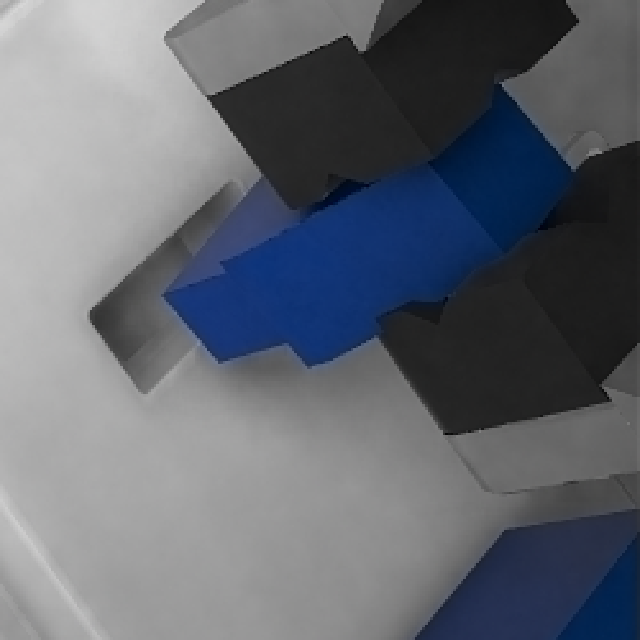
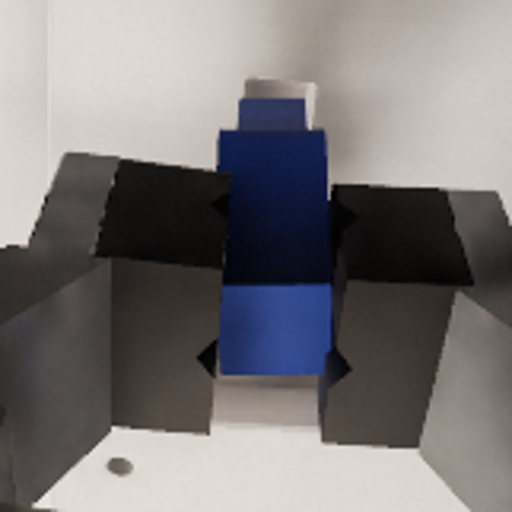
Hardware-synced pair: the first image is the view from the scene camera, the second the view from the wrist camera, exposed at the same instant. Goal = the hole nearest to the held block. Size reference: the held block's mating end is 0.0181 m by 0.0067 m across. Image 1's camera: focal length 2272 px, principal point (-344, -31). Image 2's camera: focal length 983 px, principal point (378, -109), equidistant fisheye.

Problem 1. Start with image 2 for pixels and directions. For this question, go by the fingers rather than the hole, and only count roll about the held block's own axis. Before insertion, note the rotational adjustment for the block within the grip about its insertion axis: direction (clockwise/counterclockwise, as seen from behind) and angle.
Clockwise, 6°
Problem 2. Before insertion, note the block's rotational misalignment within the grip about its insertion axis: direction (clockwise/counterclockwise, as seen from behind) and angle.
Counterclockwise, 6°
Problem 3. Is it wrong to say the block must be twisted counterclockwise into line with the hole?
Yes
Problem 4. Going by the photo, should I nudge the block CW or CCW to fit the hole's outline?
Nudge it 5° CW.
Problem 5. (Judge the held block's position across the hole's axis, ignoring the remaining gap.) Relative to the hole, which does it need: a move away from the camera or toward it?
away
